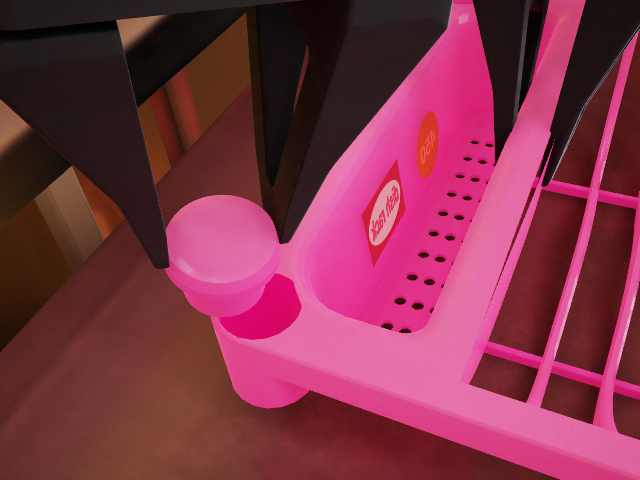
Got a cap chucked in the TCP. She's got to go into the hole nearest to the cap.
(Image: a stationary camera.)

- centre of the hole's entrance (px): [260, 304]
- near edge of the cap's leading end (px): [231, 316]
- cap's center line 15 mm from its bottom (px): [222, 248]
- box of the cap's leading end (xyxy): [182, 248, 265, 317]
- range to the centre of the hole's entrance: 18.4 cm
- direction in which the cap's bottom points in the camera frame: [-0.08, 0.60, 0.80]
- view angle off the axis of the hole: 41°
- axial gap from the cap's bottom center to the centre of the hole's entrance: 9 mm
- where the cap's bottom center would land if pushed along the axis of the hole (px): [230, 303]

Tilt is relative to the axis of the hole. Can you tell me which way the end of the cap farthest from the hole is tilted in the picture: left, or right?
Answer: Right

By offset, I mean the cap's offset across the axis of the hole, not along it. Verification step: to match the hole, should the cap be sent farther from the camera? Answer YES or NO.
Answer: NO

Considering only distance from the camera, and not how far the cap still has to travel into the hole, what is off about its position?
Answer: It is too far from the camera

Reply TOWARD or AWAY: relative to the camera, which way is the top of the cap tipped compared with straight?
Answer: TOWARD

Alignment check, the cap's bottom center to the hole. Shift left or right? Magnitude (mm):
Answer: 8 mm right
